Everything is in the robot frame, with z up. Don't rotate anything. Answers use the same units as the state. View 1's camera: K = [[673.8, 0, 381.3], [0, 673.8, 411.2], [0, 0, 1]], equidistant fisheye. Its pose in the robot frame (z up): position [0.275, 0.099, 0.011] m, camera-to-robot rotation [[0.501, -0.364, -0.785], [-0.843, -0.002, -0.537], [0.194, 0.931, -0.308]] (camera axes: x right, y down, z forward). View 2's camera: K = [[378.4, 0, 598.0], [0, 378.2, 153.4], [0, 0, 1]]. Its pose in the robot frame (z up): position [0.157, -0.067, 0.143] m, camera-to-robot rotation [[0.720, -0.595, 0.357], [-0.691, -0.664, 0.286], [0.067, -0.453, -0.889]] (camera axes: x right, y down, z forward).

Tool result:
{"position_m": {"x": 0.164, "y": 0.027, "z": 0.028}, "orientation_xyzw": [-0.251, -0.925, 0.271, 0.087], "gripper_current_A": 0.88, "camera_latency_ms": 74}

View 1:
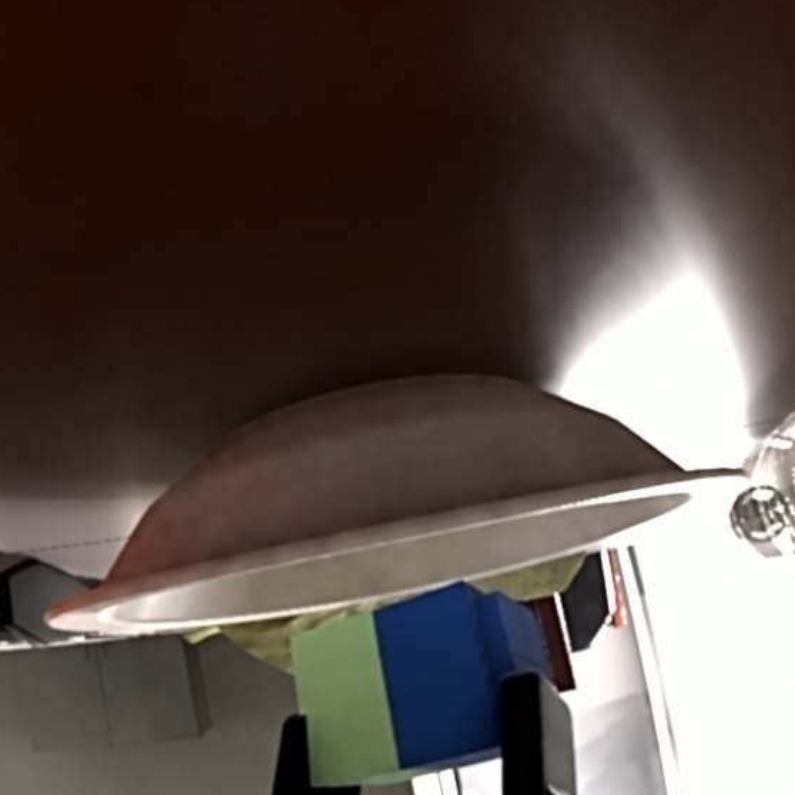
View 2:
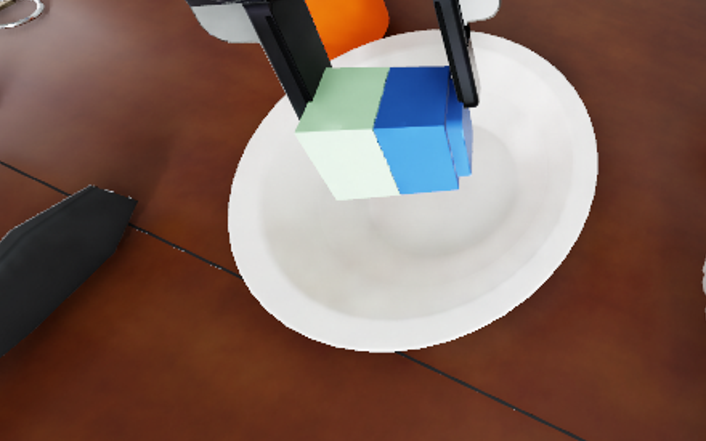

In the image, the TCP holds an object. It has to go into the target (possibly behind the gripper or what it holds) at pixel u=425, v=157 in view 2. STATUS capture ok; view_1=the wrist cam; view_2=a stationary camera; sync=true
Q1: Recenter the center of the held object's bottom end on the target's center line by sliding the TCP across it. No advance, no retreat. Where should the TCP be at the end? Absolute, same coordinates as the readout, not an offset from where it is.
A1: {"x": 0.170, "y": 0.030, "z": 0.028}
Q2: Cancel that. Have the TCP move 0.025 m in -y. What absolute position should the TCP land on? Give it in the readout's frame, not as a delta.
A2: {"x": 0.164, "y": 0.002, "z": 0.028}
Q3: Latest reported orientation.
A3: [-0.251, -0.925, 0.271, 0.087]
